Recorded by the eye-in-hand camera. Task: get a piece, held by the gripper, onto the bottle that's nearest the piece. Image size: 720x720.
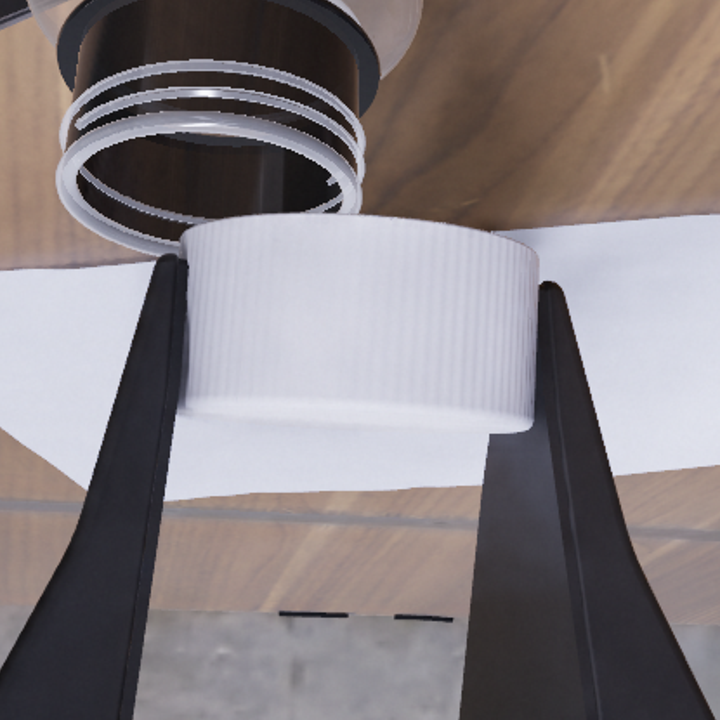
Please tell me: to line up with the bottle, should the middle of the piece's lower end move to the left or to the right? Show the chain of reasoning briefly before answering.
Leading end at (355, 244), bottle at (210, 203)
Gap along the axis ≈ 7.1 mm
Pushed straight on, it lands at (356, 184)
Its miss has a component of 144.3 px to the right
Scale that way ≈ 9.37 px/mm
Offset = 144.3 / 9.37 = 15.4 mm
Answer: left
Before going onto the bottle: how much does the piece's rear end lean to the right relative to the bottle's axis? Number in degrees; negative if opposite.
-2
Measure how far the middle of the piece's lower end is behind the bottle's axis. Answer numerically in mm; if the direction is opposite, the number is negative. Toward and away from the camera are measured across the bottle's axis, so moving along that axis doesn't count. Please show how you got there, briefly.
Leading end at (355, 244), bottle at (210, 203)
Gap along the axis ≈ 7.1 mm
Pushed straight on, it lands at (356, 184)
Its miss has a component of 26.6 px toward the viewer
Scale that way ≈ 4.45 px/mm
Offset = 26.6 / 4.45 = 6.0 mm
Answer: -6.0
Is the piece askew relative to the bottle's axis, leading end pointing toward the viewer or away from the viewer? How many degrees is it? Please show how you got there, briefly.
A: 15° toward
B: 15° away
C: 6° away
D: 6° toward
If it were straight, the piece would be seen about 64° from end-on
It's seen about 79° from end-on
Its rear end leans 79 - 64 = 15° away from the viewer, so its leading end points toward the viewer
Answer: A
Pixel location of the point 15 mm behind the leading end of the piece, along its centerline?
(345, 390)
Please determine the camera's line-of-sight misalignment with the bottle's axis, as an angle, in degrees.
62°
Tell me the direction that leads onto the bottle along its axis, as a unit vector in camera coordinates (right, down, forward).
[-0.02, -0.88, 0.47]
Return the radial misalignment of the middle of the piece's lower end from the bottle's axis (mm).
16.5 mm
